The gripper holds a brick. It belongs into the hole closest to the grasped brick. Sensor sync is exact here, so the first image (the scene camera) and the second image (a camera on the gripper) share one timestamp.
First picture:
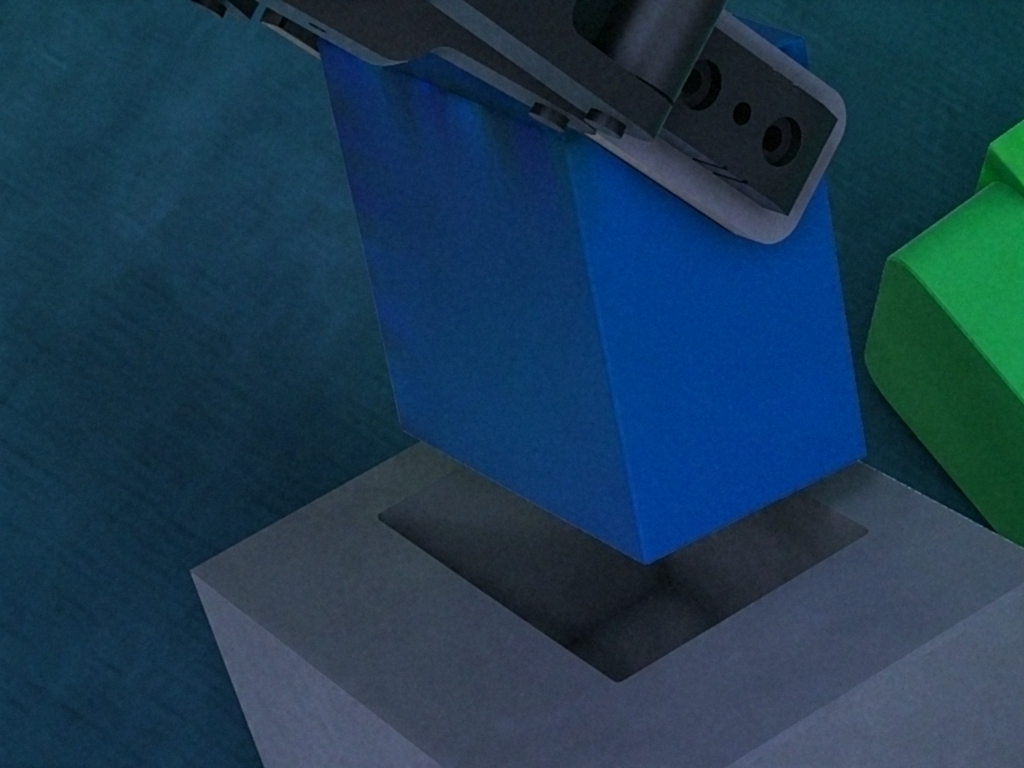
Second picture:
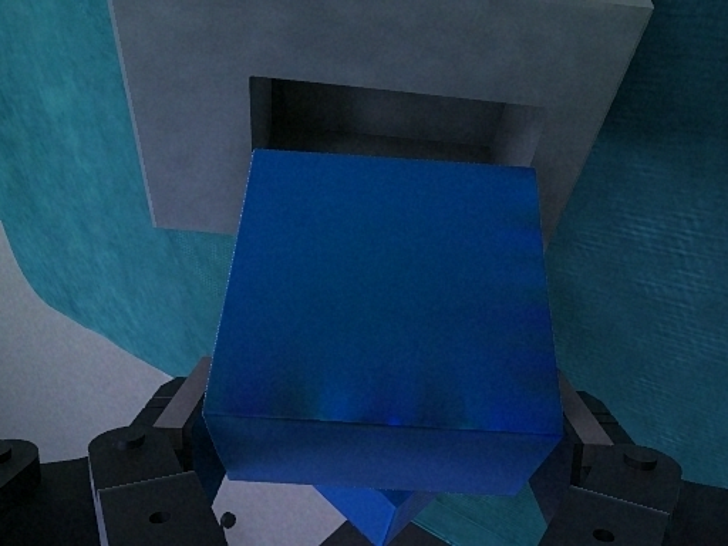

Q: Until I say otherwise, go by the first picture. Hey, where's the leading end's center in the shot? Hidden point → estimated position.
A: x=626, y=444

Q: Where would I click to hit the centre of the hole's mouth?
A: x=612, y=523

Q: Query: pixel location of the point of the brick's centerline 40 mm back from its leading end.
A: x=578, y=188

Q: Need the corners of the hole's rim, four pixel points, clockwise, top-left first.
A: x=372, y=516, x=607, y=383, x=872, y=531, x=617, y=684

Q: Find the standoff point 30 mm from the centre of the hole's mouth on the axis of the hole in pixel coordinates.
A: x=557, y=346

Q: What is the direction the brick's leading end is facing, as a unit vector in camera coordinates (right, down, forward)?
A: [0.18, 0.89, 0.43]

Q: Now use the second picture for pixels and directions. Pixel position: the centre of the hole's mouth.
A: x=389, y=164

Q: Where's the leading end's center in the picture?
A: x=389, y=210

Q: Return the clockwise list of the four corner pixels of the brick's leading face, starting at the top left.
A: x=253, y=146, x=537, y=165, x=500, y=262, x=265, y=247

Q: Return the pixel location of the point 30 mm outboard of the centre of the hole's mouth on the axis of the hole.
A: x=387, y=255

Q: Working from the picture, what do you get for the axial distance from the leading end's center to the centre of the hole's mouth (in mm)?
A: 10.0 mm

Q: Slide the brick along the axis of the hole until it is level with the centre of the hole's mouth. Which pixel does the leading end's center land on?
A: x=389, y=182

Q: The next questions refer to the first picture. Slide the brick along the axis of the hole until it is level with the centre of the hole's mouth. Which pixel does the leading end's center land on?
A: x=643, y=502

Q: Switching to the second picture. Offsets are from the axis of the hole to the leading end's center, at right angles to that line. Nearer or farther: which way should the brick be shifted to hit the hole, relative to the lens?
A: Nearer

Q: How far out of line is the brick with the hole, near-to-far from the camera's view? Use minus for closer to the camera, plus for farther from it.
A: +6.1 mm

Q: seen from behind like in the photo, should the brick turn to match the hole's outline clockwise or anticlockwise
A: clockwise

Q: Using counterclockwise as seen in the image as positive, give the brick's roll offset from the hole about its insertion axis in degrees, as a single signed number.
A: 2

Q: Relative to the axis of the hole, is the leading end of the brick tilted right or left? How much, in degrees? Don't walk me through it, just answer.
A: 0°

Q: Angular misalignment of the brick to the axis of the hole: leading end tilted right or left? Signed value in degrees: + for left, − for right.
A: 0

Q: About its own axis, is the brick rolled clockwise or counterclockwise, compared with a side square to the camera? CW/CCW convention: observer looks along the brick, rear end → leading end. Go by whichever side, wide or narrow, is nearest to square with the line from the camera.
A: Clockwise

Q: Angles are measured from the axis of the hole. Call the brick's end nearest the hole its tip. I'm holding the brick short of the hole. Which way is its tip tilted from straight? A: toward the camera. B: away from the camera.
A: A

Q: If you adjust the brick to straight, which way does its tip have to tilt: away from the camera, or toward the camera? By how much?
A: Away from the camera, 6 degrees

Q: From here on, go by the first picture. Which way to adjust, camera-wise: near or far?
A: Near.

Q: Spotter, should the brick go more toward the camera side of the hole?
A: Yes

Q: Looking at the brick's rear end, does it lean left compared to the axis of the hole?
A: No

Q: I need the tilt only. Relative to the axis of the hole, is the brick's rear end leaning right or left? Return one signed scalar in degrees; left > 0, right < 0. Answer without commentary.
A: -5
